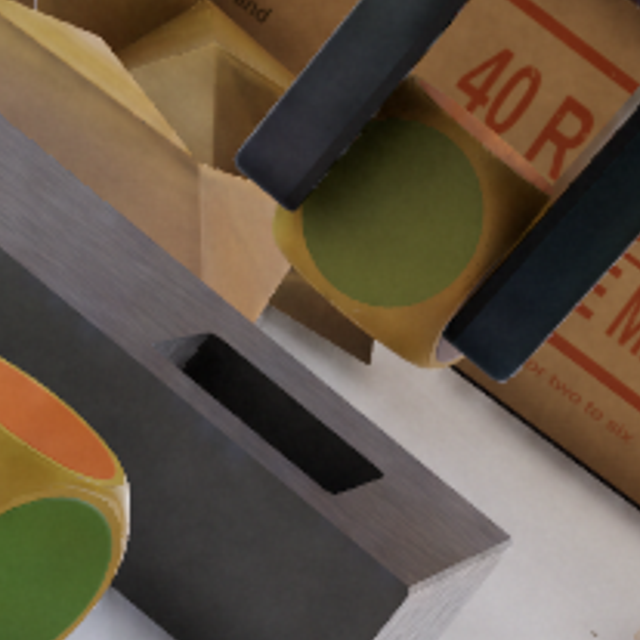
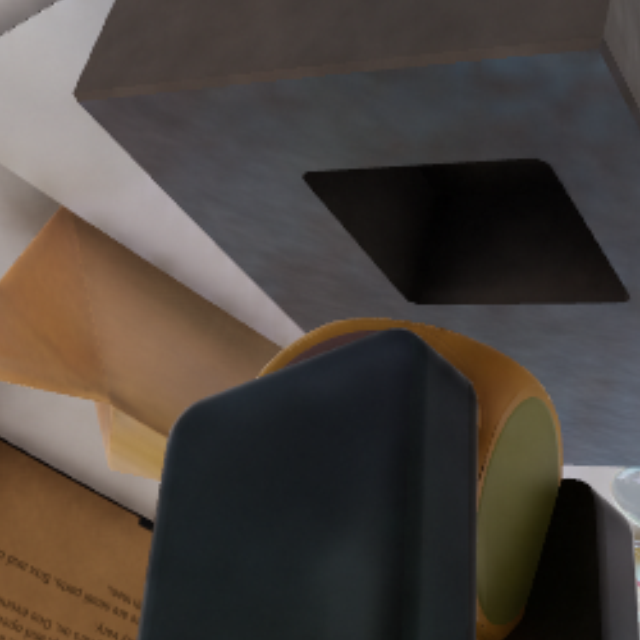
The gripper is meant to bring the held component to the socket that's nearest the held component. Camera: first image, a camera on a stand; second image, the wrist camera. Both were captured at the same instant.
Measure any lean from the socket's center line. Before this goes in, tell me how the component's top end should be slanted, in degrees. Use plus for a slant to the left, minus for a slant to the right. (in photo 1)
+2°
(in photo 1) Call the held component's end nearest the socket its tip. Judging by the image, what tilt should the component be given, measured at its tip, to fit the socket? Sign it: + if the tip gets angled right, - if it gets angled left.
2°
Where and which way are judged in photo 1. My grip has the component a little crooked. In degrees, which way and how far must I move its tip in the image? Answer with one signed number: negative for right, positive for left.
-2°
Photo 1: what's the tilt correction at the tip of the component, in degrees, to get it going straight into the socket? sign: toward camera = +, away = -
-3°
